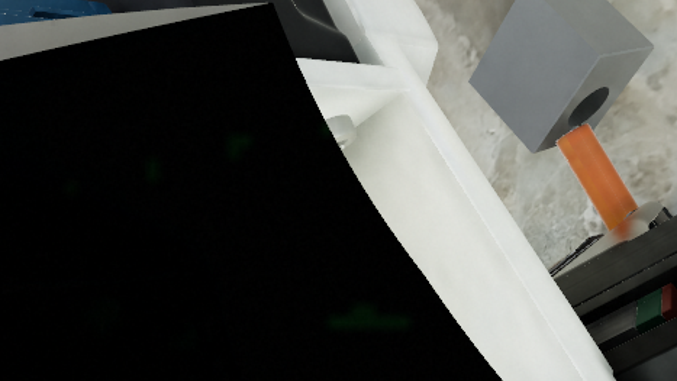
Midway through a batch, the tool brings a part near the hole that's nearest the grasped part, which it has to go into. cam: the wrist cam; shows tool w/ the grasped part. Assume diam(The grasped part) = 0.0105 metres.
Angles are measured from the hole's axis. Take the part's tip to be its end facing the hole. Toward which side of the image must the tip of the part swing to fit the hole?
Left
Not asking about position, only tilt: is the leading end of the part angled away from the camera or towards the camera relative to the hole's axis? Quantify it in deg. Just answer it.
towards, 13.6 degrees
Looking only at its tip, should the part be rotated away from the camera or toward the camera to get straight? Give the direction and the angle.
Away from the camera, 13.6°
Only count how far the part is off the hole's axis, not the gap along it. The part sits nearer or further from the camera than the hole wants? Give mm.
Nearer, 7.5 mm.
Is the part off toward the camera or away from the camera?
toward the camera
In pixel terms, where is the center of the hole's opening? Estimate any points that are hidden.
[588, 107]
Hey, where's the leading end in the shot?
[570, 131]
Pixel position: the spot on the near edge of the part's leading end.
[568, 131]
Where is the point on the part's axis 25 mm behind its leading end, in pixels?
[618, 210]
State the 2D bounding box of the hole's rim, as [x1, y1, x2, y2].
[567, 87, 609, 126]
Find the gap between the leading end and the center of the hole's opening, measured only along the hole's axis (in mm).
4.1 mm
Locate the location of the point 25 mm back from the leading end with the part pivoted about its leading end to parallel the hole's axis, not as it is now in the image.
[632, 197]
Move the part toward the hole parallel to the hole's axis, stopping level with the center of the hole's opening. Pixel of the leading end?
[561, 121]
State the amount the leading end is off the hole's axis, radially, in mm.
11.1 mm
